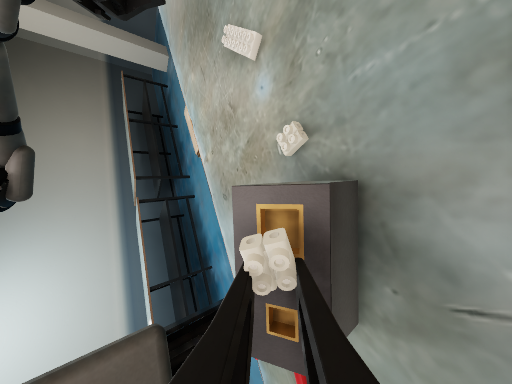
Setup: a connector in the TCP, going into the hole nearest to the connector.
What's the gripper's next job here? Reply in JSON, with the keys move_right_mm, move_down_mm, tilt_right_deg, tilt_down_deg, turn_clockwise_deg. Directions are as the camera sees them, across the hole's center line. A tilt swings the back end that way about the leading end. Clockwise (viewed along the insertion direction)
{"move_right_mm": 0.3, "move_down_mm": -6.5, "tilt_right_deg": -15, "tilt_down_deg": -14, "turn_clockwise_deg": 14}

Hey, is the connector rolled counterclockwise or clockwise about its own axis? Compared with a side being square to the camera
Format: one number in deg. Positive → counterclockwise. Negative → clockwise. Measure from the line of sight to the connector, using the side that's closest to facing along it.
+18

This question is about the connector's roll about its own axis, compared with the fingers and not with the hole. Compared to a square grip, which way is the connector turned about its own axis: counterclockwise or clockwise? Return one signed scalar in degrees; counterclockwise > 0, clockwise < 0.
+15
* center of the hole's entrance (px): [279, 230]
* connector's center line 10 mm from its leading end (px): [270, 268]
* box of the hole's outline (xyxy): [260, 208, 299, 254]
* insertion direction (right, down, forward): [0.36, -0.07, 0.93]
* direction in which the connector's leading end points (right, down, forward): [0.09, -0.31, 0.94]
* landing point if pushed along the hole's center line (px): [278, 241]
